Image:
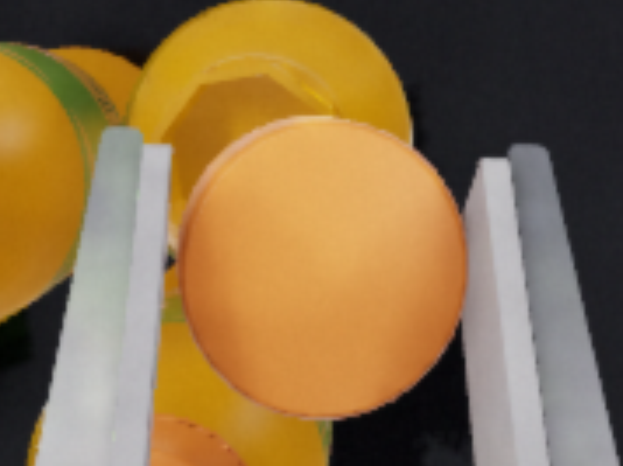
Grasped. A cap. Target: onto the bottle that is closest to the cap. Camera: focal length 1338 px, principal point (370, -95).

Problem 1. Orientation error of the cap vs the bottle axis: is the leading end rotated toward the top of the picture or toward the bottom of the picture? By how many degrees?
down, 2 deg

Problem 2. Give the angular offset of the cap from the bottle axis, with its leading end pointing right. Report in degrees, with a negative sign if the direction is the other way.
-8

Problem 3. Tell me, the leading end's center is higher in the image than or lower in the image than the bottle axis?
lower

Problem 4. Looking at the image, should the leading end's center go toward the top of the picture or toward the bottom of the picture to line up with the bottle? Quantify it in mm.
up, 9.4 mm

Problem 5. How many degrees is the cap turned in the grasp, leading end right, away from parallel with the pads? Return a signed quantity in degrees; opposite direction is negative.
-1

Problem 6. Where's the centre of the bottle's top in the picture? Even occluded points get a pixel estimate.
(244, 160)

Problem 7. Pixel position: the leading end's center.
(311, 251)

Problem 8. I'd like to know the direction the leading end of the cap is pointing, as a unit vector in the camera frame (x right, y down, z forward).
[-0.14, 0.15, 0.98]

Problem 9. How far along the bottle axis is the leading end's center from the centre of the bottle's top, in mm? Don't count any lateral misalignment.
Hard to tell from nearly end-on: roughly 7 to 27 mm. A side view would settle it.

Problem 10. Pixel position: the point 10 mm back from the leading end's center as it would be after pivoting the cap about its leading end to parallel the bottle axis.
(307, 263)

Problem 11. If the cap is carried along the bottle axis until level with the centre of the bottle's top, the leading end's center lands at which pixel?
(317, 230)

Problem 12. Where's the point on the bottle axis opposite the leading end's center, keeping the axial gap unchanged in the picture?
(230, 172)
